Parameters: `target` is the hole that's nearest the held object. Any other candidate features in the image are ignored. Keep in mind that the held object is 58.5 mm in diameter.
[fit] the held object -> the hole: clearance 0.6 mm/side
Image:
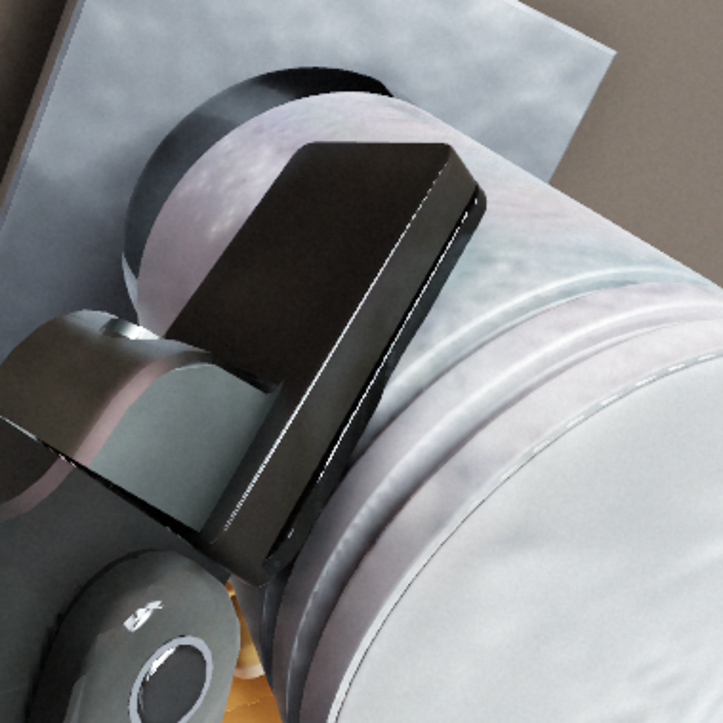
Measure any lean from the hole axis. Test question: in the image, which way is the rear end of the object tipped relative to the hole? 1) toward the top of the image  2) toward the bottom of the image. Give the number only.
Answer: 2
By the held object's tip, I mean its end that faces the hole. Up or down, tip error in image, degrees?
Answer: Up 2°
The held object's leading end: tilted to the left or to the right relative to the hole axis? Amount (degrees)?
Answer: 5° left
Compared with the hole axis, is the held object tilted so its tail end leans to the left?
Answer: No
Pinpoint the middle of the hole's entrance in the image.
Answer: (302, 239)
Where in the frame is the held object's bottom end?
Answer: (326, 273)
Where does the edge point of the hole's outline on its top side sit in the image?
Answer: (300, 67)
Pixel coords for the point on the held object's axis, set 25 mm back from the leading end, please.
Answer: (401, 362)
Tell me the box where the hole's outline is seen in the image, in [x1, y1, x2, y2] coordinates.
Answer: [122, 67, 460, 388]
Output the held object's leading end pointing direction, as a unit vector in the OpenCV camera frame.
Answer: [-0.40, -0.37, 0.84]
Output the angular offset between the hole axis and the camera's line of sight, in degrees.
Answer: 30
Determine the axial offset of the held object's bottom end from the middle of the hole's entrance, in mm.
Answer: 13
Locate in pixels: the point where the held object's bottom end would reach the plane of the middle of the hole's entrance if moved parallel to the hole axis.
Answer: (302, 237)
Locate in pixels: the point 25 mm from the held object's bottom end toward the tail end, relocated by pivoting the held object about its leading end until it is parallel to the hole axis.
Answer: (385, 360)
